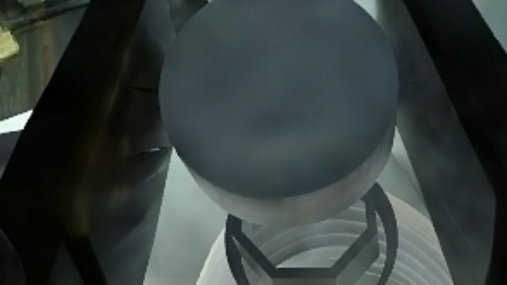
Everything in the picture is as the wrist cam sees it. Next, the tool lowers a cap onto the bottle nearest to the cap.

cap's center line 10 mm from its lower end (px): [276, 78]
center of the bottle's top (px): [302, 204]
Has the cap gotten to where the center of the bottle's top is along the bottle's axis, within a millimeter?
no
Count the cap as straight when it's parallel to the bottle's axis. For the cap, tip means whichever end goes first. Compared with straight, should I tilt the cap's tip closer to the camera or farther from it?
Closer to the camera.
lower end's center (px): [284, 114]
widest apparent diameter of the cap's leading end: 216 px
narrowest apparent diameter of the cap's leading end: 204 px
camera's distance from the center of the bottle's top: 9.2 cm
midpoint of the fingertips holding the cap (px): [274, 10]
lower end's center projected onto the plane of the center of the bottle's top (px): [302, 191]
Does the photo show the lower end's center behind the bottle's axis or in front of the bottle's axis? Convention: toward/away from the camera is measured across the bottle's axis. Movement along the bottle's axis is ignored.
behind
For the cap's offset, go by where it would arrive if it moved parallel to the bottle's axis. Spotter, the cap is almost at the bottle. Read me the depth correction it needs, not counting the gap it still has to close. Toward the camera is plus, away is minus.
+2.0 mm
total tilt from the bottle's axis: 11.8 deg
